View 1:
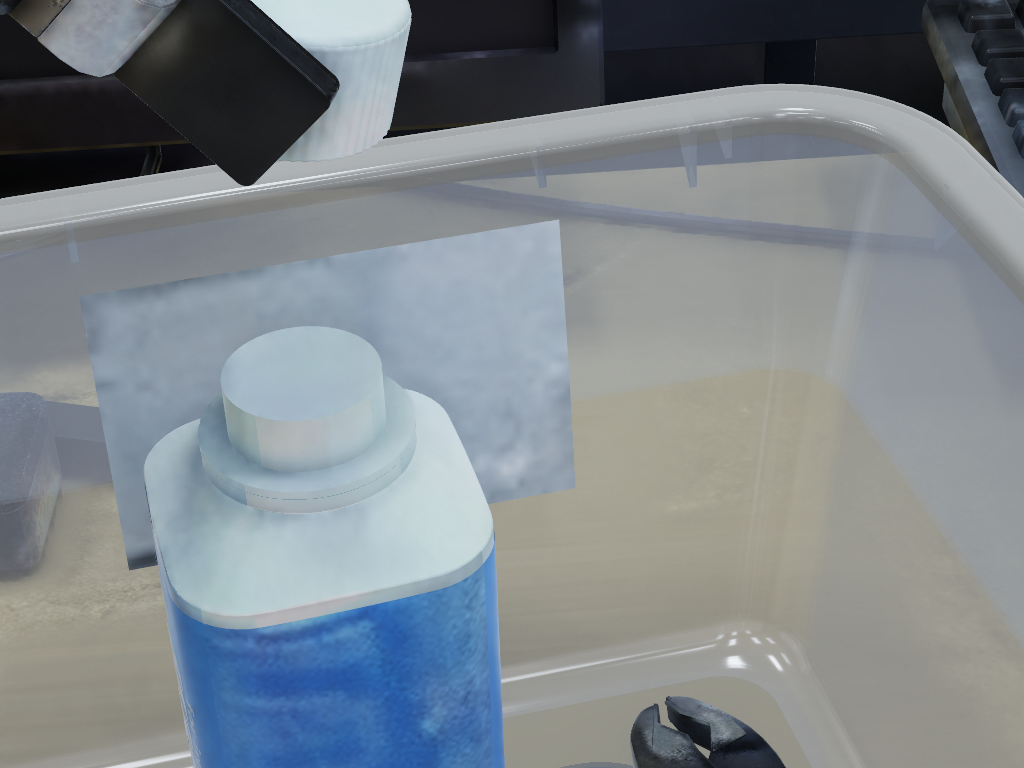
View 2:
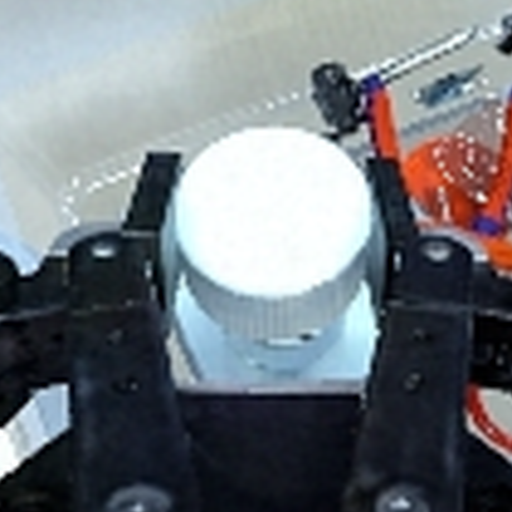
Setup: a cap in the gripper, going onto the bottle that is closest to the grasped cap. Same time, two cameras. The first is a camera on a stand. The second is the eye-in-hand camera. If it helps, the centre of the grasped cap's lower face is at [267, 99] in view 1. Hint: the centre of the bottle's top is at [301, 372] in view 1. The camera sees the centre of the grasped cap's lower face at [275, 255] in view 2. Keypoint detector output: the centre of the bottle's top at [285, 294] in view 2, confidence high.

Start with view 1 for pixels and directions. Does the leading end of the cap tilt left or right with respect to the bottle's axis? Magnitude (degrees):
14.6 degrees left

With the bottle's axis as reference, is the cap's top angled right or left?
Right

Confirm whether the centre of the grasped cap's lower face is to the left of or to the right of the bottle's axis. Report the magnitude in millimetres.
0.6 mm left

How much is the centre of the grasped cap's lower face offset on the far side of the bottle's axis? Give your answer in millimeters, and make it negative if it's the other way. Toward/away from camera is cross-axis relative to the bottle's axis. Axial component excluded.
6.0

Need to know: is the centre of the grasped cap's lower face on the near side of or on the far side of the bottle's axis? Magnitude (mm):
6.0 mm to the far side
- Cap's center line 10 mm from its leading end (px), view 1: [276, 43]
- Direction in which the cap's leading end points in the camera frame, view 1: [-0.22, 0.81, 0.55]
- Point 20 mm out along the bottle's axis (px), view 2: [290, 277]
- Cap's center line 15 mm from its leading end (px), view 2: [273, 219]
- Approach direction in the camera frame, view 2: [-0.12, 0.30, 0.95]
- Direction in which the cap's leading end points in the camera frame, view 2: [-0.03, 0.52, 0.86]
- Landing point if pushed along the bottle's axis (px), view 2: [265, 303]
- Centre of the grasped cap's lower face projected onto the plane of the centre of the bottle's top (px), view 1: [295, 352]

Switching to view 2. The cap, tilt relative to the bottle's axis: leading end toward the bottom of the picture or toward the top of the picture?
Down

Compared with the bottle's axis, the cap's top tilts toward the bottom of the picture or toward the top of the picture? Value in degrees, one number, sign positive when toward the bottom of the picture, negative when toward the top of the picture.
-13.7

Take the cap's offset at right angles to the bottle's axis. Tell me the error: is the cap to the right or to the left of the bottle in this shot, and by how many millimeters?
To the left, 5.5 millimeters

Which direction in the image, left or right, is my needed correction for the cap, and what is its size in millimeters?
Right, 5.5 mm
